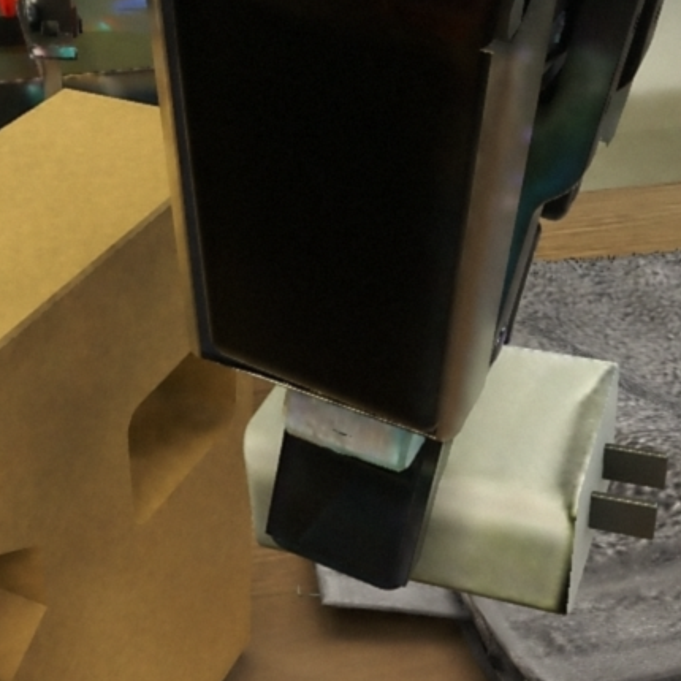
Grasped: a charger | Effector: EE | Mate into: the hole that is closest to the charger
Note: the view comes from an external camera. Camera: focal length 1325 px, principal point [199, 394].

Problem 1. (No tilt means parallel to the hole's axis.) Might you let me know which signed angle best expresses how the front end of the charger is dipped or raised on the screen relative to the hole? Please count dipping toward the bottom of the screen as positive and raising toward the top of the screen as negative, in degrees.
+6°
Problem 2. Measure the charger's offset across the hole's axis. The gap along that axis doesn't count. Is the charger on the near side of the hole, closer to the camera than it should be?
Yes
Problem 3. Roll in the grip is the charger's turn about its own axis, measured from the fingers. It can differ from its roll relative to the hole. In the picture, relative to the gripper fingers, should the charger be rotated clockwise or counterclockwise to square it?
It should be rotated clockwise.
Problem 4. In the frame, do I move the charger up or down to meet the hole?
down
